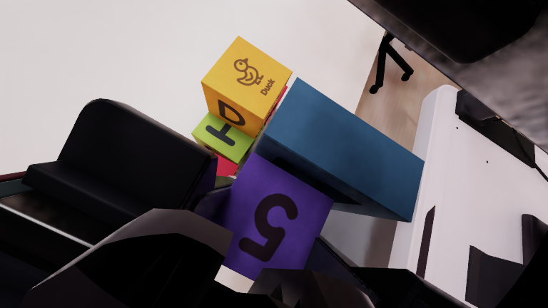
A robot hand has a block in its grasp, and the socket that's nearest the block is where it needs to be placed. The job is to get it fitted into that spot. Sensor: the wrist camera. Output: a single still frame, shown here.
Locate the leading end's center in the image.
(282, 177)
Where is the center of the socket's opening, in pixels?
(302, 183)
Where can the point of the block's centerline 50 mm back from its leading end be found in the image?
(242, 252)
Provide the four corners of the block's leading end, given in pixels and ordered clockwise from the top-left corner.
(252, 151), (335, 200), (300, 193), (247, 161)
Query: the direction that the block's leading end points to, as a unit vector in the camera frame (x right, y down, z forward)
[0.48, -0.85, 0.23]
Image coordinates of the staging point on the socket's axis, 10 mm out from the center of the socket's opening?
(295, 197)
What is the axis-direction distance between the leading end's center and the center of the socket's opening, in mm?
2.3 mm
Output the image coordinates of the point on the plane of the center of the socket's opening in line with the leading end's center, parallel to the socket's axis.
(283, 174)
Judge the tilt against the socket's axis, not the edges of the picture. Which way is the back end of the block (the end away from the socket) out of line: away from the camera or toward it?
Away from the camera
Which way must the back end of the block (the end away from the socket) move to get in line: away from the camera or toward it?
Toward it
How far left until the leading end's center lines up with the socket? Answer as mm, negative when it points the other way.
-13.0
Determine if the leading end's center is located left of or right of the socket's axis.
Left
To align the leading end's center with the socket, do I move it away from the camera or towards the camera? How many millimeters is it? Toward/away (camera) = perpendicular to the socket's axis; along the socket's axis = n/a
Can't tell exactly from this view: somewhere between 9.0 mm towards and 3.0 mm away. I'd look again from closer, or from another side.
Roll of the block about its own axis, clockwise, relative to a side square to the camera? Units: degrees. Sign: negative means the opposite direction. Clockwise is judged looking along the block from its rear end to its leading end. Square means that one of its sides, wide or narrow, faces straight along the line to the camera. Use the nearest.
12
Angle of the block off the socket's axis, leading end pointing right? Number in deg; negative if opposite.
1
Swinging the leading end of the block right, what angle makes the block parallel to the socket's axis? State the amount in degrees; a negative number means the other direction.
-1
